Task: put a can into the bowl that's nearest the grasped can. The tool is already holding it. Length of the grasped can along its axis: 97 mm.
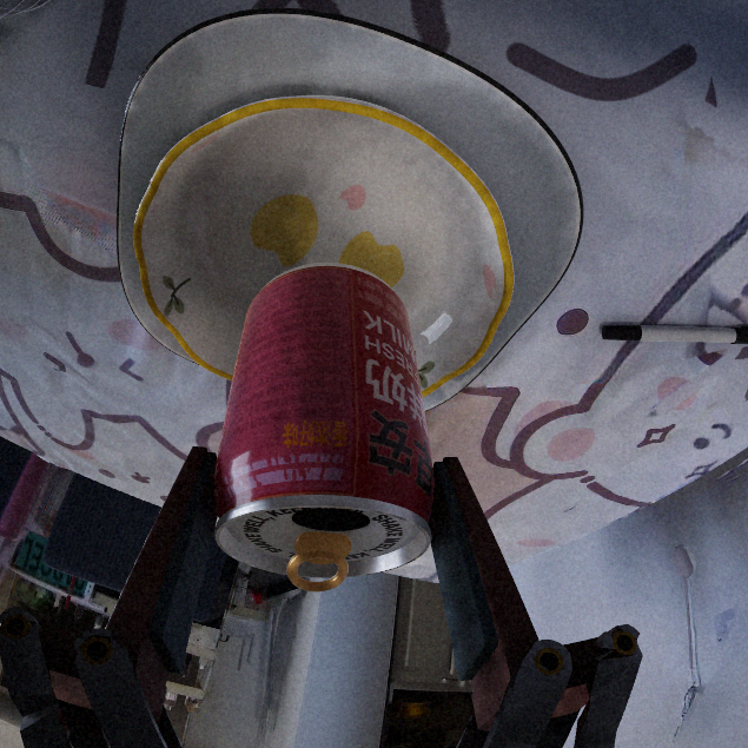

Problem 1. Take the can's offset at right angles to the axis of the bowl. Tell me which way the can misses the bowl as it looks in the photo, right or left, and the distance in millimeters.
Right, 8 millimeters
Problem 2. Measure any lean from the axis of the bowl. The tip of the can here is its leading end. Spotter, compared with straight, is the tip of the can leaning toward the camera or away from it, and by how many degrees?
Away from the camera, 3°
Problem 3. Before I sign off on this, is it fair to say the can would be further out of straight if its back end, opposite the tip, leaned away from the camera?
No
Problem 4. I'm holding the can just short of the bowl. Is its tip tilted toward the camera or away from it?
Away from the camera.
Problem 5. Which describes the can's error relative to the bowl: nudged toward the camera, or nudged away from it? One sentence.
It's nudged away from the camera.
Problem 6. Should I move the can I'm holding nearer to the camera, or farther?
I should move it nearer.
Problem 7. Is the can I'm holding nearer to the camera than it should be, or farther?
It's farther than it should be.
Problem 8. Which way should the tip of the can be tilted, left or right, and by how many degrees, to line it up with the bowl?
Right, 7 degrees
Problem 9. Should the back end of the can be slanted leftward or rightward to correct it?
It should be slanted leftward.
